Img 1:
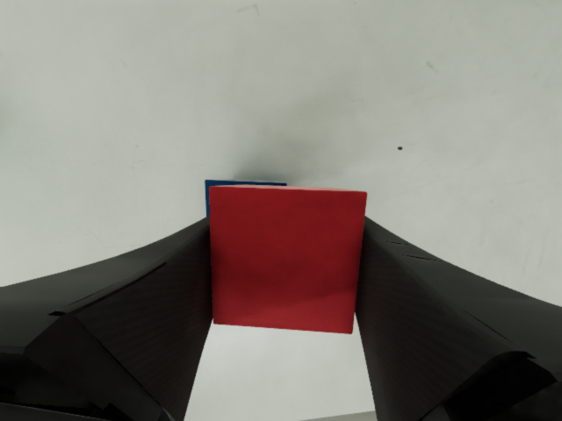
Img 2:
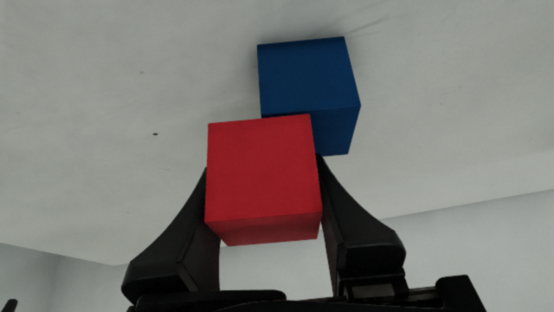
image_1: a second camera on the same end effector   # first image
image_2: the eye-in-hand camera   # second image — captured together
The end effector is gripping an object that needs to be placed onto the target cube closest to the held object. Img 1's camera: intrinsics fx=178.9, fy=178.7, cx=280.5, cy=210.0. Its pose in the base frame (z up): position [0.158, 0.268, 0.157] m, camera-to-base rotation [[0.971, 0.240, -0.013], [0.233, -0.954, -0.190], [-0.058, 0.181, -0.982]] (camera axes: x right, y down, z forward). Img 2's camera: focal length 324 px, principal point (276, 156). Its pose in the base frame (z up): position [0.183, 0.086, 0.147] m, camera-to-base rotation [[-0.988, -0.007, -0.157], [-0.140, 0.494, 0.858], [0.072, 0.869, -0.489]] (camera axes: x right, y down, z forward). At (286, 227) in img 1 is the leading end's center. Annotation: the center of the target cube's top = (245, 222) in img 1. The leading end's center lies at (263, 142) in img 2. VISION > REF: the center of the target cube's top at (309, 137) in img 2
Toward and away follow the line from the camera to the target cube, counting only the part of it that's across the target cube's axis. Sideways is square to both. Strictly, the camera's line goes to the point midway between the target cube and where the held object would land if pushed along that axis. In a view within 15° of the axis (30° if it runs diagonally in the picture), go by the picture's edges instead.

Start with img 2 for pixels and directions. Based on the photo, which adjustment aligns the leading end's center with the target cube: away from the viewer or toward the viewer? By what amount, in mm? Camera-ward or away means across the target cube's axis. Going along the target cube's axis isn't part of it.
2.2 mm away

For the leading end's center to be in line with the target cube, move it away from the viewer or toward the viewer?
away

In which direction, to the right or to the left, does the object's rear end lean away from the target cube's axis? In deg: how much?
0 degrees

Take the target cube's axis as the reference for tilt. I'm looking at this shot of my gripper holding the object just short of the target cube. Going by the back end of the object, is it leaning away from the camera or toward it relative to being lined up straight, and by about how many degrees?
Away from the camera, 2°

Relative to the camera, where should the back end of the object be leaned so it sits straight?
Toward the camera

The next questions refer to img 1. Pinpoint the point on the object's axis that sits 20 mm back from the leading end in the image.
(285, 237)

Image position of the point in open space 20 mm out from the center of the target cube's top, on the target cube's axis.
(235, 231)

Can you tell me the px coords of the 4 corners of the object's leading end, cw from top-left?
(246, 184), (331, 187), (325, 268), (245, 263)

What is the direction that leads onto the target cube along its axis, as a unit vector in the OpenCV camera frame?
[0.06, -0.18, 0.98]

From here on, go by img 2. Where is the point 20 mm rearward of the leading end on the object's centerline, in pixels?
(265, 175)

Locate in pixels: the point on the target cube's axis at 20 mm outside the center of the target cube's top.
(314, 169)

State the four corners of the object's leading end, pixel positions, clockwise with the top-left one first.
(207, 122), (309, 113), (307, 158), (227, 165)

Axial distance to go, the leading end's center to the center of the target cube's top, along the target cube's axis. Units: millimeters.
1.7 mm

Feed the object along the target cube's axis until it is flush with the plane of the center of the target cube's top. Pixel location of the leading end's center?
(263, 140)

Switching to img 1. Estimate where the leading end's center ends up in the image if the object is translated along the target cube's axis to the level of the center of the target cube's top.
(286, 226)
